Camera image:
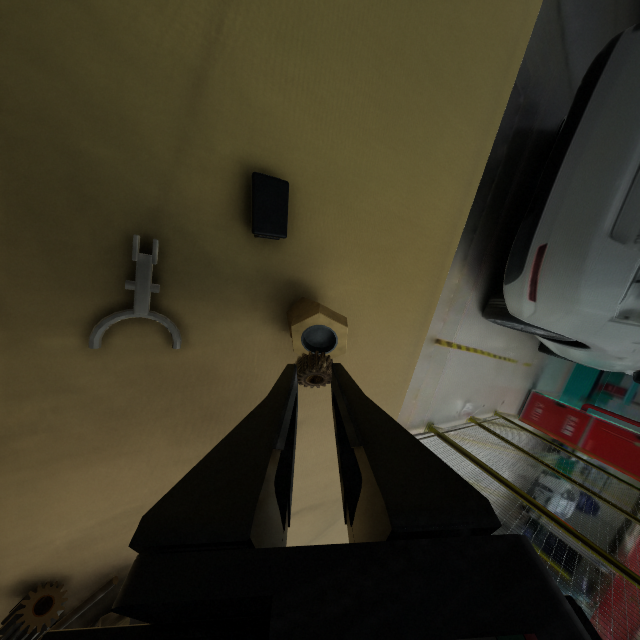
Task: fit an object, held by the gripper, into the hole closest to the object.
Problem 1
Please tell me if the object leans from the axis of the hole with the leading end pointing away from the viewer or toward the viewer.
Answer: Toward
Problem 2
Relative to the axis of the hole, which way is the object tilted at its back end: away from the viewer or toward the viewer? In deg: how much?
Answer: 14° away
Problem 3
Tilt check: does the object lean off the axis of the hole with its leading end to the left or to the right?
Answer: Left
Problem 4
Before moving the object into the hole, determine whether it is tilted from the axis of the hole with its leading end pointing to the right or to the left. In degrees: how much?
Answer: 6° left
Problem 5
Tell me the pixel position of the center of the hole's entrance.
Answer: (319, 340)
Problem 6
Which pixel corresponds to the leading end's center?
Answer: (314, 362)
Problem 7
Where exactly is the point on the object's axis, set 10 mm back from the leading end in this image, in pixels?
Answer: (314, 378)
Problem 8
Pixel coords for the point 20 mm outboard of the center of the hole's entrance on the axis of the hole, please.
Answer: (317, 361)
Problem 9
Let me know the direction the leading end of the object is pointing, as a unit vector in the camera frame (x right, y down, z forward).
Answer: [-0.04, -0.71, 0.70]
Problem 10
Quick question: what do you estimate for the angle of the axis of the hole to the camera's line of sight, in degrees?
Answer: 36
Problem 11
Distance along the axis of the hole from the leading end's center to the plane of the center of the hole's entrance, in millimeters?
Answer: 21 mm
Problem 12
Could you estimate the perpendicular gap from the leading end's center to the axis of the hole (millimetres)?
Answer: 2
